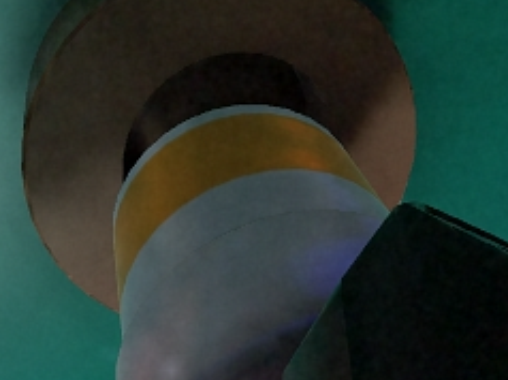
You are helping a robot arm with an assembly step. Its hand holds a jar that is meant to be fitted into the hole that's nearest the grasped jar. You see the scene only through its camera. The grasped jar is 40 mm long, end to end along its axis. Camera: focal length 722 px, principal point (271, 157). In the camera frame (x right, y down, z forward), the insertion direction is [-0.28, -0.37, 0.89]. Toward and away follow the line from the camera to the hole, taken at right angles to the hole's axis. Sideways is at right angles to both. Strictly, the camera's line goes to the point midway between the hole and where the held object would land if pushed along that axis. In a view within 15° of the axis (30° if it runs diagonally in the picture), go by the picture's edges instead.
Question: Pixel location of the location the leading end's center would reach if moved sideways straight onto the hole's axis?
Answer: (261, 208)

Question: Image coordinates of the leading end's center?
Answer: (236, 213)

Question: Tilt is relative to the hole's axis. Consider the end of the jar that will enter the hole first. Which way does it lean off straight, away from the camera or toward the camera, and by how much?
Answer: Toward the camera, 5.2°

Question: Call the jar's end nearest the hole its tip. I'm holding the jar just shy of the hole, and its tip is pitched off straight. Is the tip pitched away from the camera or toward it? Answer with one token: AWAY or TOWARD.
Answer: TOWARD

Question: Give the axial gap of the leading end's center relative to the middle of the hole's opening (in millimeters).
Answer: 14.8 mm

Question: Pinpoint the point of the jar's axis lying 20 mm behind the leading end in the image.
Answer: (275, 320)

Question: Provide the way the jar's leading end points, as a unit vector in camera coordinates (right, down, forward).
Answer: [-0.24, -0.48, 0.84]

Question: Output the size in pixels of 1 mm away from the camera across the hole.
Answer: 6.2

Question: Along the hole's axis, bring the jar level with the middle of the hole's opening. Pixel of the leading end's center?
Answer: (212, 168)

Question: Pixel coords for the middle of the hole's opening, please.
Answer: (234, 163)
